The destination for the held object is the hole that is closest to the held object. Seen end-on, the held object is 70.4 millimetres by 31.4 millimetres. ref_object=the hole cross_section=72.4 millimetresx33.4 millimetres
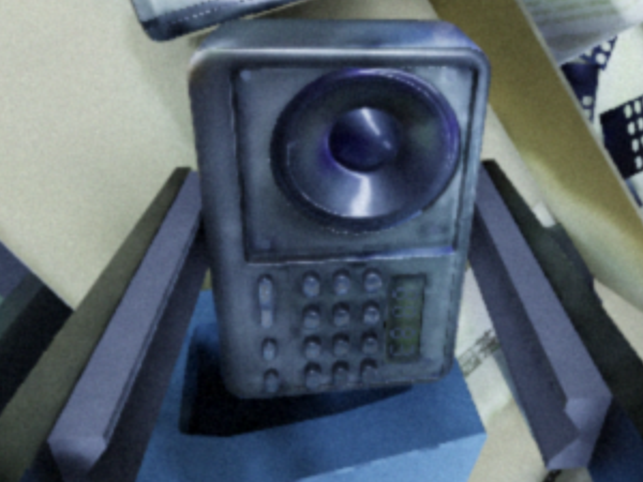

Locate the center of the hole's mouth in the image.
(301, 359)
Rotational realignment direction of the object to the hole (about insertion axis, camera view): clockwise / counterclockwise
counterclockwise
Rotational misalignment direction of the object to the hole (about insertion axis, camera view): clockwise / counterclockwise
clockwise
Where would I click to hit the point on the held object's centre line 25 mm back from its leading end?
(339, 291)
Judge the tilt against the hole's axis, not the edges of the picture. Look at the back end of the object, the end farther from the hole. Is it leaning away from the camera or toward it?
Away
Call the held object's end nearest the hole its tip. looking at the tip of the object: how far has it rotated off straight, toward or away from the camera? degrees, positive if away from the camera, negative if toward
-3°
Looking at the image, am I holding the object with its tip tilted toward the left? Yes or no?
No
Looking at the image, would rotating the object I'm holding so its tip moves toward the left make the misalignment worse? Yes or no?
No
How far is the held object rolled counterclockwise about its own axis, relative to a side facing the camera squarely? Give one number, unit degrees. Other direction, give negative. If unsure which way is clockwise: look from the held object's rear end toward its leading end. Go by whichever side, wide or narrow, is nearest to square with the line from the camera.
2
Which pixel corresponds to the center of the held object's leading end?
(339, 348)
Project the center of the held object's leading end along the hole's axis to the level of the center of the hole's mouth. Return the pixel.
(337, 359)
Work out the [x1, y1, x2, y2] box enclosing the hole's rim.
[173, 298, 418, 448]
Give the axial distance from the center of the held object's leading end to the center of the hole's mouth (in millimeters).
5.8
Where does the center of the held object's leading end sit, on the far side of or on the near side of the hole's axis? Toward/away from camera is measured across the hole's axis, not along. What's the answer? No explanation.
Far side
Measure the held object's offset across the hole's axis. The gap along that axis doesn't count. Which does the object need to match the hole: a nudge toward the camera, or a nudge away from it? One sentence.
It needs a nudge toward the camera.
